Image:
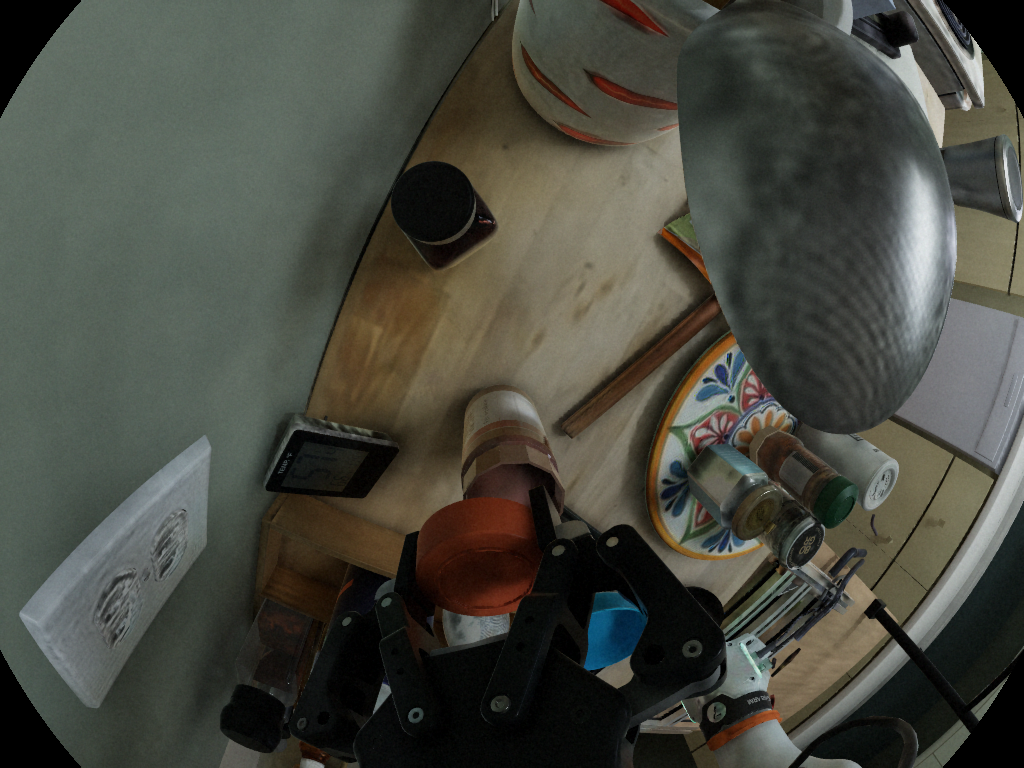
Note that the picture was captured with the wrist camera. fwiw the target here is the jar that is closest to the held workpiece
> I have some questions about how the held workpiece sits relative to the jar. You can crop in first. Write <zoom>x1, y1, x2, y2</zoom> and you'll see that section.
<zoom>370, 350, 620, 600</zoom>
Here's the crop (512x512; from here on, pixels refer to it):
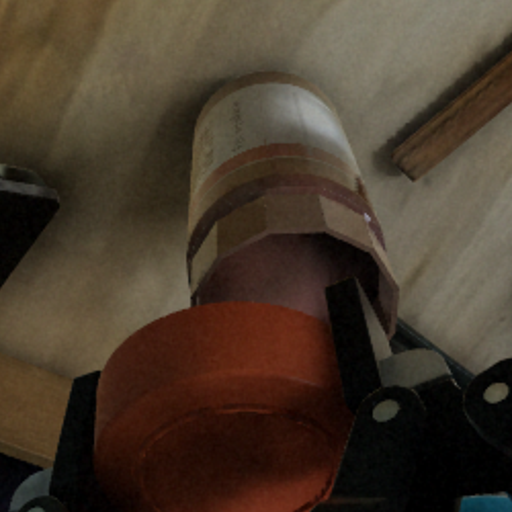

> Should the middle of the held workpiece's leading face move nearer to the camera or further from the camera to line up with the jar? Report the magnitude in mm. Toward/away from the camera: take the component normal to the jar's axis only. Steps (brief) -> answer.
Leading end at (232, 402), jar at (295, 317)
Gap along the axis ≈ 27.3 mm
Pushed straight on, it lands at (228, 328)
Its miss has a component of 4.3 px further from the camera
Scale that way ≈ 3.3 px/mm
Offset = 4.3 / 3.3 = 1.3 mm
Final answer: Nearer, 1.3 mm

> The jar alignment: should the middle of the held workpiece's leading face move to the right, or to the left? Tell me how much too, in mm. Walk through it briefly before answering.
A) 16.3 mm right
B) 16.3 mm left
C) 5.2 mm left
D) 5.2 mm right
Leading end at (232, 402), jar at (295, 317)
Gap along the axis ≈ 27.3 mm
Pushed straight on, it lands at (228, 328)
Its miss has a component of 67.8 px to the left
Scale that way ≈ 4.15 px/mm
Offset = 67.8 / 4.15 = 16.3 mm
Final answer: A

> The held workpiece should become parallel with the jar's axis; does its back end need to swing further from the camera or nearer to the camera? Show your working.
Leading end at (232, 402)
20 mm back along its center line: (238, 473)
If it were straight, that would be at (236, 468)
The difference has a component of 5.5 px further from the camera
At about 3.43 px/mm, that's 5.5 / 3.43 = 1.6 mm
Its back end leans asin(1.6 / 20) = 5° that way, so its leading end points nearer to the camera
Final answer: Nearer
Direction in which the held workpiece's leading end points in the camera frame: [-0.11, -0.39, 0.92]
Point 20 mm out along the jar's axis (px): (304, 368)
